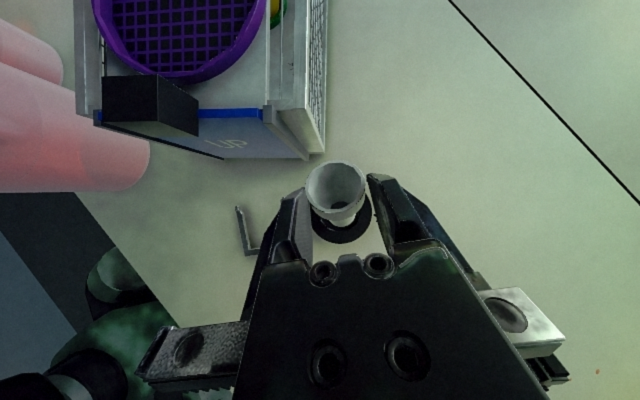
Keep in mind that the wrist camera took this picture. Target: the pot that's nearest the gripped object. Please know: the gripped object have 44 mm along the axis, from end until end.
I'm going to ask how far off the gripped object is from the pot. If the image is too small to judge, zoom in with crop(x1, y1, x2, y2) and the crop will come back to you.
crop(280, 160, 380, 260)
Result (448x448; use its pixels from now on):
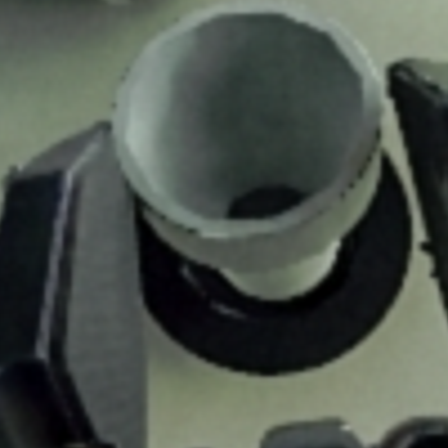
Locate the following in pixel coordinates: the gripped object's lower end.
[275, 241]
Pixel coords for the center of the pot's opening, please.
[265, 233]
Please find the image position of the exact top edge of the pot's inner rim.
[266, 145]
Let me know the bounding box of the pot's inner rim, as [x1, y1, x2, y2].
[178, 146, 354, 320]
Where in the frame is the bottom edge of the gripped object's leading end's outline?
[271, 300]
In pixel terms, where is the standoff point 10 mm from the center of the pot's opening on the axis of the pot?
[265, 239]
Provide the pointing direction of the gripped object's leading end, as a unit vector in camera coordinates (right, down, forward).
[0.18, 0.42, 0.89]
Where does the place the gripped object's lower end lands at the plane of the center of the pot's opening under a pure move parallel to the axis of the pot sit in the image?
[274, 236]
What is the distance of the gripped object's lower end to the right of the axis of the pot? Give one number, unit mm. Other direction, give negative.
2
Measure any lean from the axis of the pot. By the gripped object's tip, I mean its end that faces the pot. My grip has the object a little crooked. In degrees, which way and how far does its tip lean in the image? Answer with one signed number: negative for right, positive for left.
-5°
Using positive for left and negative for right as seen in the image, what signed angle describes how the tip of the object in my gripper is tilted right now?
-5°
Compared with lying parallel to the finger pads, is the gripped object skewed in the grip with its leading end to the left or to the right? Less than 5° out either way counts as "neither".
neither
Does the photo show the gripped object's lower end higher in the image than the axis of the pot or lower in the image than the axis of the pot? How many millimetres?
Lower, 1 mm
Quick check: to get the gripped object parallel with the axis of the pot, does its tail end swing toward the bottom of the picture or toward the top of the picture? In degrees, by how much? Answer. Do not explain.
Down, 27°
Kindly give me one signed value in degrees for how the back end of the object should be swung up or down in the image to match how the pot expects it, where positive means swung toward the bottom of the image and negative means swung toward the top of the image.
+27°
